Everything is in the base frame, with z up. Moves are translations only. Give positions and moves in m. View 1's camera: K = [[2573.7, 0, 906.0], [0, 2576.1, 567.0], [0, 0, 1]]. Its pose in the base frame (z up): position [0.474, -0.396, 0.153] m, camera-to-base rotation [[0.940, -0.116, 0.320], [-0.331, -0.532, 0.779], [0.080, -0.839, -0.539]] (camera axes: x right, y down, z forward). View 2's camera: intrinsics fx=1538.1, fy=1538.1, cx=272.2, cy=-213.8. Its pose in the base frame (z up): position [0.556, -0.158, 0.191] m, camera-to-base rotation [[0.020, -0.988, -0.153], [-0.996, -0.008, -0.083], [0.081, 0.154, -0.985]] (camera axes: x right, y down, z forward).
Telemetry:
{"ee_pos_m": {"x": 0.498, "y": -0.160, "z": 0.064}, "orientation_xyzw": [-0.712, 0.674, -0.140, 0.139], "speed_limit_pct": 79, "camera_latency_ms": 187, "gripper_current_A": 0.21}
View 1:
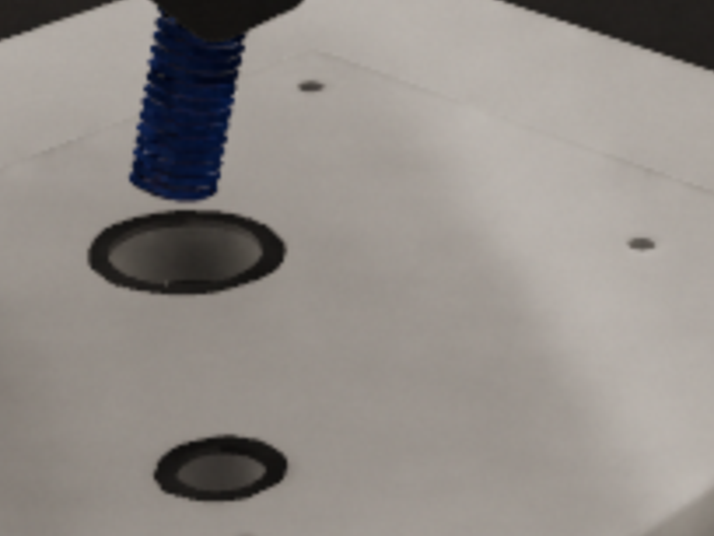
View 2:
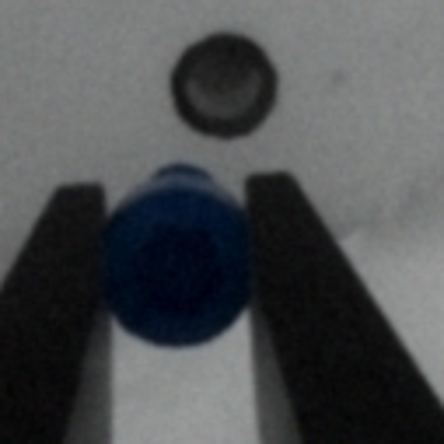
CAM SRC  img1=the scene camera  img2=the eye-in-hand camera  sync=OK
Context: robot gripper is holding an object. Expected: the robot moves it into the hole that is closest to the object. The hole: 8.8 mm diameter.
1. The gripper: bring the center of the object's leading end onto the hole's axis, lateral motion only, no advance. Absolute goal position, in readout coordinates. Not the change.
{"x": 0.500, "y": -0.166, "z": 0.064}
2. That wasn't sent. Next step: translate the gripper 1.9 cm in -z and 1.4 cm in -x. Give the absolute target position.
{"x": 0.484, "y": -0.160, "z": 0.045}
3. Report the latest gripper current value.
0.21 A
